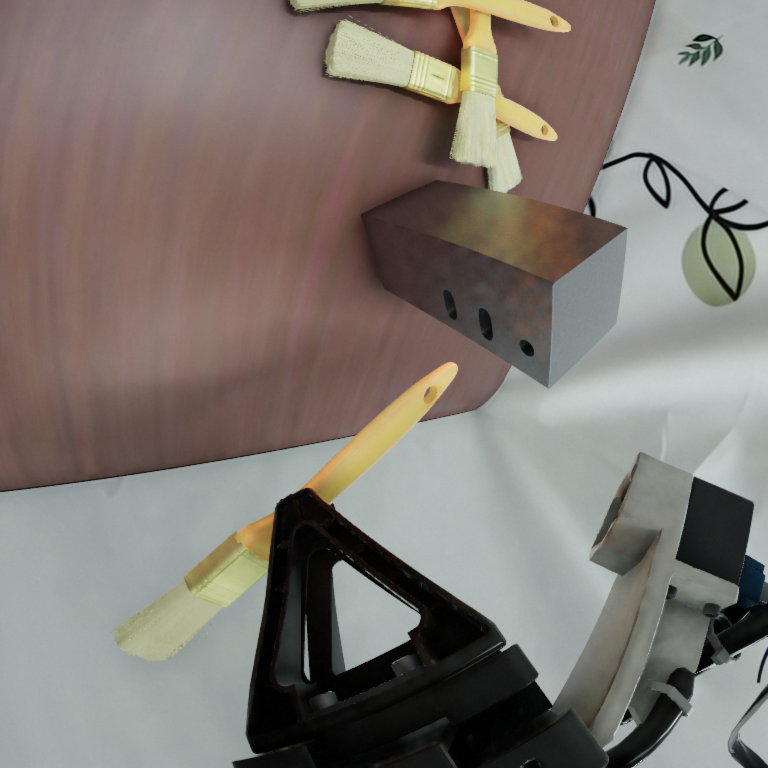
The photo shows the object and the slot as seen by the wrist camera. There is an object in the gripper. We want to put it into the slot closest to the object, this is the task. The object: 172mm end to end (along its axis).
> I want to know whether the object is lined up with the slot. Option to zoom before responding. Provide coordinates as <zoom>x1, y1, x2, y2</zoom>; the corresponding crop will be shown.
<zoom>340, 250, 540, 450</zoom>
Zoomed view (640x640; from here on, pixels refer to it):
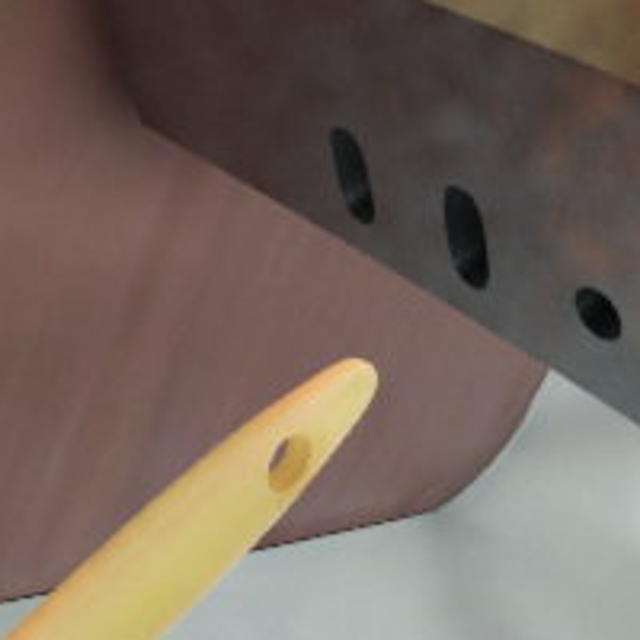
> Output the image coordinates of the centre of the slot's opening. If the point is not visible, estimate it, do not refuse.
(466, 238)
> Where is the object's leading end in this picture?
(369, 368)
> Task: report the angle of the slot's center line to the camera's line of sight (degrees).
59
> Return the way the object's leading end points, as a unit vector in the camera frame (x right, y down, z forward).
[0.71, -0.63, 0.30]
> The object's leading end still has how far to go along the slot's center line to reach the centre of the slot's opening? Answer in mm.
22.8 mm
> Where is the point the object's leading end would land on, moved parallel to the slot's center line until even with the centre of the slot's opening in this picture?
(494, 275)
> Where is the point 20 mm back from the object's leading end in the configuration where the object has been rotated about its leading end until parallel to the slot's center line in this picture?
(247, 457)
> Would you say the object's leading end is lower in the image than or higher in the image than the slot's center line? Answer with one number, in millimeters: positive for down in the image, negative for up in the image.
6.2
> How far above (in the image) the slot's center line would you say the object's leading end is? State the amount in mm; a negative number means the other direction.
-6.2
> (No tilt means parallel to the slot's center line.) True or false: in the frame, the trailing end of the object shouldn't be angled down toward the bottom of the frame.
True
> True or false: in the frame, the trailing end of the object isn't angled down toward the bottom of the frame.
False
